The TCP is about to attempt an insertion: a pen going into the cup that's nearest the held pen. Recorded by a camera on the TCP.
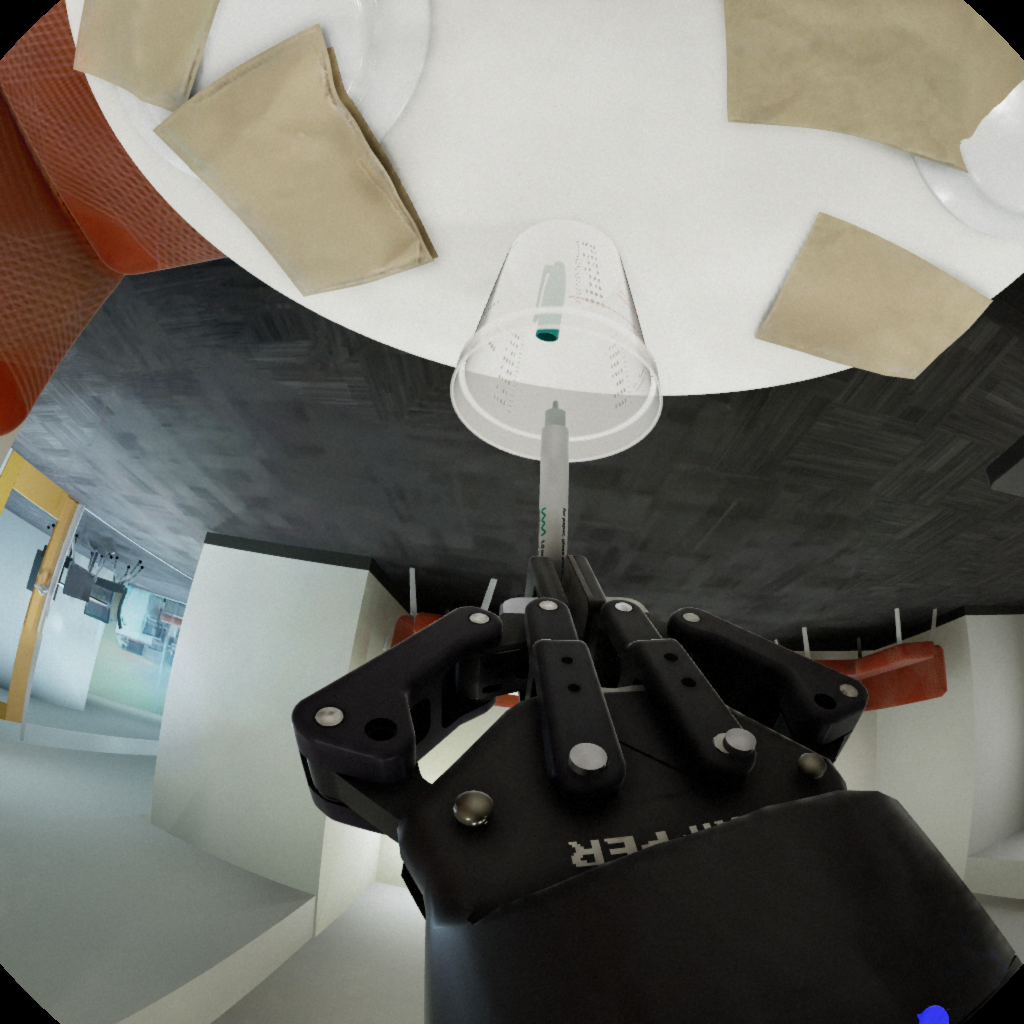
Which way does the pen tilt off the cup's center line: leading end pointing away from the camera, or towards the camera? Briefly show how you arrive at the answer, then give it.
If it were straight, the pen would be seen about 51° from end-on
It's seen about 57° from end-on
Its back end leans 57 - 51 = 6° away from the camera, so its leading end points towards the camera
So: towards
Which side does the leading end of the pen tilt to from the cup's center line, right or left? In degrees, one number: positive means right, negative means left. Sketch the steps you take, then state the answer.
Leading end at [555, 400]
50 mm back along its center line: [553, 509]
If it were straight, that would be at [547, 503]
The difference has a component of 6.3 px right
At about 2.59 px/mm, that's 6.3 / 2.59 = 2.4 mm
Its back end leans asin(2.4 / 50) = 3° that way, so its leading end points left
So: -3
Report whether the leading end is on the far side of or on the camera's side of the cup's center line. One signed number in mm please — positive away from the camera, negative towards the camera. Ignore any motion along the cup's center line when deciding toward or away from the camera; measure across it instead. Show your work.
Leading end at [555, 400], cup at [555, 406]
Gap along the axis ≈ 0.4 mm
Pushed straight in, it lands at [555, 400]
Its miss has a component of 6.0 px towards the camera
Scale that way ≈ 1.42 px/mm
Offset = 6.0 / 1.42 = 4.2 mm
So: -4.2
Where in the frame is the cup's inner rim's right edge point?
[657, 415]
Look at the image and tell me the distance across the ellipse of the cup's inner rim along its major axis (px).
206 px
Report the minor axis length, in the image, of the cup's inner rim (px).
131 px
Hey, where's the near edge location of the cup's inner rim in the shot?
[560, 329]
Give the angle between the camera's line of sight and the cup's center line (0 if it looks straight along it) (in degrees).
51 degrees
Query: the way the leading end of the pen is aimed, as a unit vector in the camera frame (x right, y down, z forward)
[0.05, -0.94, 0.33]
